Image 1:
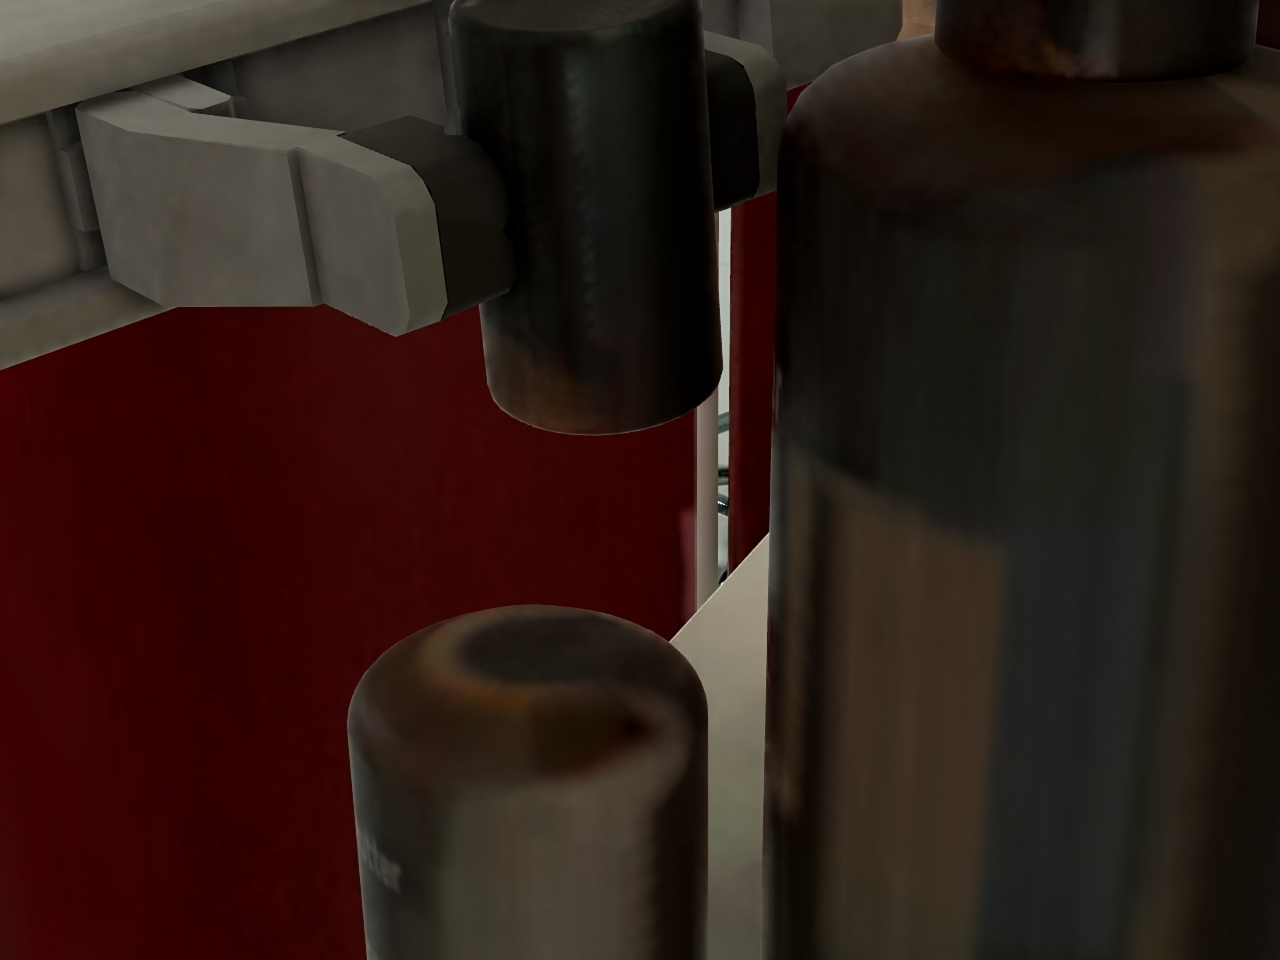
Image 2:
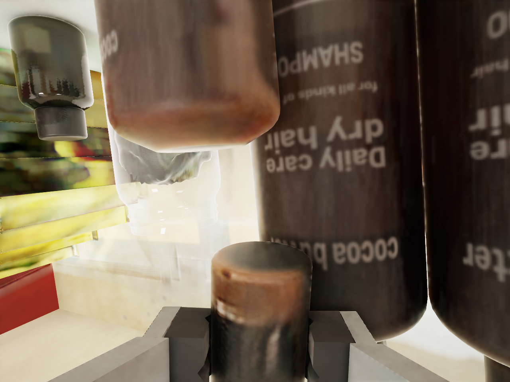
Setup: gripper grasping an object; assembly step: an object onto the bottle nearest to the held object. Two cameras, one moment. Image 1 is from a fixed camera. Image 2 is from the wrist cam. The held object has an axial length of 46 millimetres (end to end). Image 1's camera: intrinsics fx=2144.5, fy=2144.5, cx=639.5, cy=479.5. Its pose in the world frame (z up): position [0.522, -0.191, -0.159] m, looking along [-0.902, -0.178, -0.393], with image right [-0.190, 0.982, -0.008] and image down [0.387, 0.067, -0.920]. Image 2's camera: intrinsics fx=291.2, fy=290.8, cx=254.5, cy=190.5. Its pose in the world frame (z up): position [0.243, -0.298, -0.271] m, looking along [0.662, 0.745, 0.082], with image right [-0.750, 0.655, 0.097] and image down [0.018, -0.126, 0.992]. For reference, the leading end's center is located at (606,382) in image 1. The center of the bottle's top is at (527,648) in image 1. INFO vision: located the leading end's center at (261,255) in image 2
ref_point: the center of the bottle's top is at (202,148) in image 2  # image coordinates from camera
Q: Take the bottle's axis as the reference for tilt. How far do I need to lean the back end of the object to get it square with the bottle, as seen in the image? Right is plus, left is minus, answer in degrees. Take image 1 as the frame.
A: 4°
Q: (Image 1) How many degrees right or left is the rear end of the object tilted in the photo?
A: 4° left.
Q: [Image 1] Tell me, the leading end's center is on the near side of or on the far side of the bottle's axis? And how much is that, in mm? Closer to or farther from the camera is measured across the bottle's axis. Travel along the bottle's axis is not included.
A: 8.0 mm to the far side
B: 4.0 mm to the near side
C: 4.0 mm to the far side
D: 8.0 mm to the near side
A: A
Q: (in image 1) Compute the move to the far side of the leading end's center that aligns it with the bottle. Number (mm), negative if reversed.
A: -8.0
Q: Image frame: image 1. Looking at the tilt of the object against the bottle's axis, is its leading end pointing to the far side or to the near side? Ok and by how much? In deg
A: far side, 7°
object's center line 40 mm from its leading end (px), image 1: (578,50)
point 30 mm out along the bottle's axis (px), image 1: (519,410)
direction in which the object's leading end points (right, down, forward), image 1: [0.06, 0.86, 0.51]
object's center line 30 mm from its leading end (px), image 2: (258,355)
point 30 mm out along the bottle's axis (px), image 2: (215,258)
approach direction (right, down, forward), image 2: [-0.10, -0.99, -0.08]
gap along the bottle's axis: 30.1 mm
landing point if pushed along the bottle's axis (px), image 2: (250,143)
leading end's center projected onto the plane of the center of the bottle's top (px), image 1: (609,615)
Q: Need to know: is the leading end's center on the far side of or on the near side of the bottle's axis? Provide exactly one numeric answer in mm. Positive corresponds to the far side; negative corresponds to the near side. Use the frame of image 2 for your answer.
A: -1.9
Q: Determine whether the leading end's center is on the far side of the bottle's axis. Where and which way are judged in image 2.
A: no
